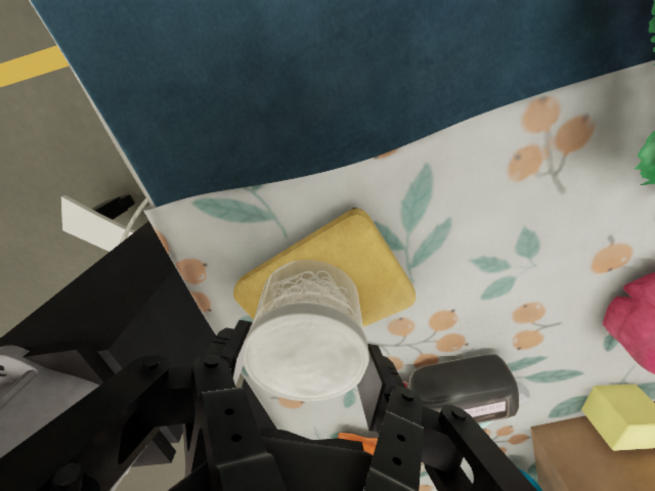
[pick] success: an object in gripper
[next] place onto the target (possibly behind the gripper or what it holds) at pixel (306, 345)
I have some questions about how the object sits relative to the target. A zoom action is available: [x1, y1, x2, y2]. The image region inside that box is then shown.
[190, 230, 400, 440]
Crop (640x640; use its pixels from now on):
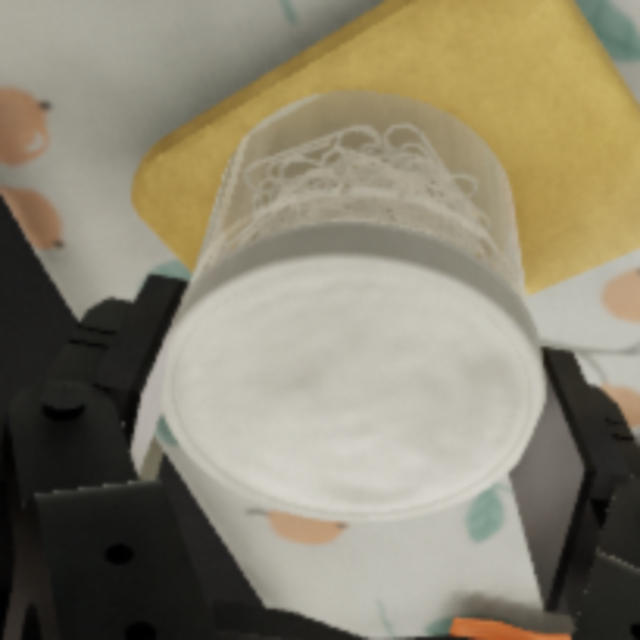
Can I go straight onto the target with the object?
Yes. It's lined up and straight, so slide it straight on.
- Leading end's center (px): (355,364)
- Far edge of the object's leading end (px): (346,483)
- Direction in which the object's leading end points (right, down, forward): [0.01, -0.49, 0.87]
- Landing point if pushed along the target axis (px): (356,352)
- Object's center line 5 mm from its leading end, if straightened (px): (353,389)
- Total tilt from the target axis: 0°
